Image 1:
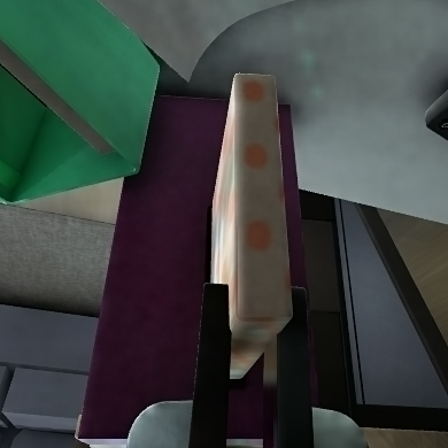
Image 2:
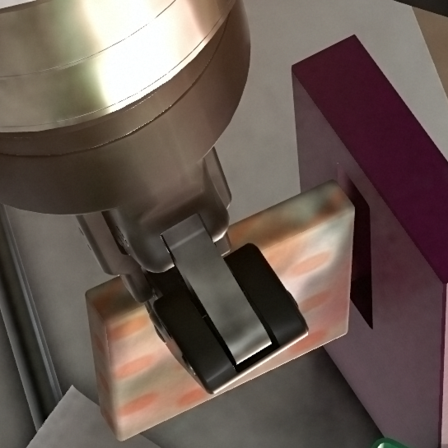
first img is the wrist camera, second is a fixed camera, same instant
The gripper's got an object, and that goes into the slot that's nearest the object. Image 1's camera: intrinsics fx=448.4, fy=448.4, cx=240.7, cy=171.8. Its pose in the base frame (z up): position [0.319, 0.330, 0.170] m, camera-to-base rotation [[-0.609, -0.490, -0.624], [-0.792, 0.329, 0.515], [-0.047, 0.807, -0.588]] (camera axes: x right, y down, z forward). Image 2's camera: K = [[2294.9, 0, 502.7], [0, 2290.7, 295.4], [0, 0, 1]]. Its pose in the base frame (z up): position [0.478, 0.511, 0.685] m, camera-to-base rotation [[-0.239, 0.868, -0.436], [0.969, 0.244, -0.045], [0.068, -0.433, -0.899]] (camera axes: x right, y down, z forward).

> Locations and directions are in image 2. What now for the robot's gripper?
Swing the object's rear end 4° further from the camera, pivoting on its leading end. Then slide it straight in.
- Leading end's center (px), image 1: (226, 281)
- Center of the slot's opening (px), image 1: (226, 285)
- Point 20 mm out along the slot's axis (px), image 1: (230, 264)
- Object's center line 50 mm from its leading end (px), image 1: (238, 225)
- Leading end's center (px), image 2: (342, 257)
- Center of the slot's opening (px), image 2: (355, 249)
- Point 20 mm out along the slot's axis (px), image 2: (294, 282)
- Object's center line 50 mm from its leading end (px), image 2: (186, 335)
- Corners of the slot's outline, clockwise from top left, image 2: (337, 159), (369, 206), (372, 331), (343, 288)
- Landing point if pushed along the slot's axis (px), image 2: (356, 250)
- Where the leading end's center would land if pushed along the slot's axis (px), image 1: (225, 285)
